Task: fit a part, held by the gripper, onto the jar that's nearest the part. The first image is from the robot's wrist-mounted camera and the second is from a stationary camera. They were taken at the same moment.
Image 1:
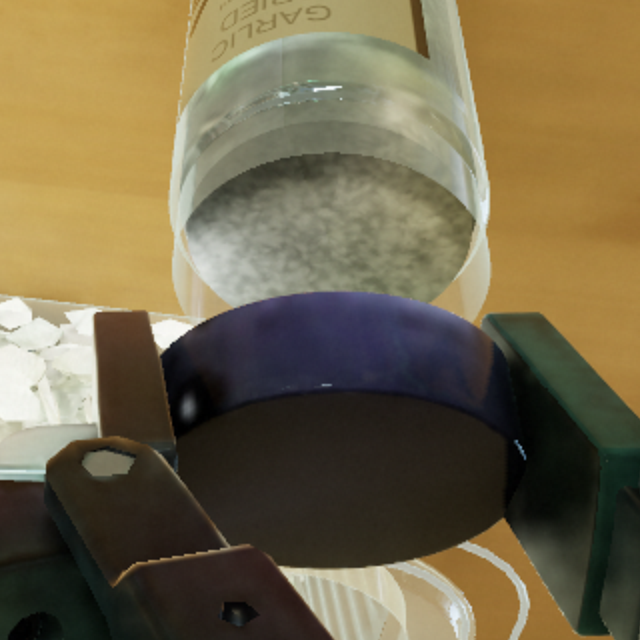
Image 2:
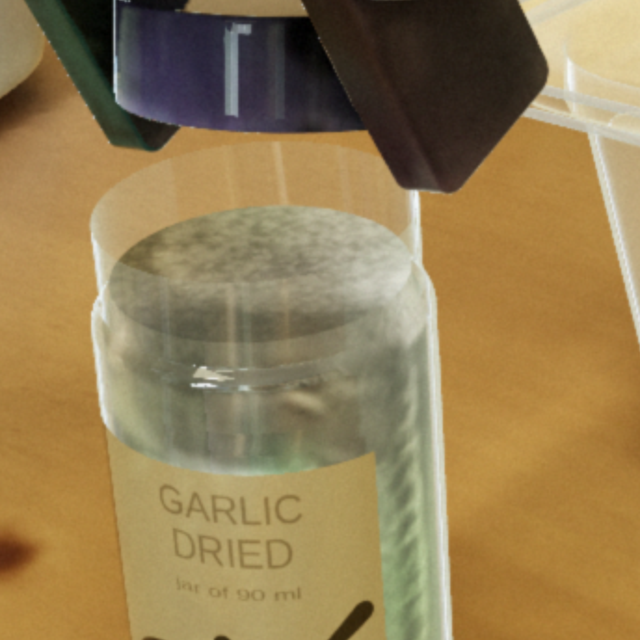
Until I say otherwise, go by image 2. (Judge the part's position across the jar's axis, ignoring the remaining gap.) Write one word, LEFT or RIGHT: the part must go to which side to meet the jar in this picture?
LEFT
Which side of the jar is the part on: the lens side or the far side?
the far side
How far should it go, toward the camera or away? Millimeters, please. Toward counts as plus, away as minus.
+8 mm
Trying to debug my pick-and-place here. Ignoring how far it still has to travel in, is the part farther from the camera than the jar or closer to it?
Farther
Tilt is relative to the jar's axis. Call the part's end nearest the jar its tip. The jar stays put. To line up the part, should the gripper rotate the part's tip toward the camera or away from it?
Rotate the tip 11° away from the camera.
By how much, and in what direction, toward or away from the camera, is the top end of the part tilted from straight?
11° away from the camera
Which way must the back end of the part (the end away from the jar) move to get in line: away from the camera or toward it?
Toward it
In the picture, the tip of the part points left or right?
left
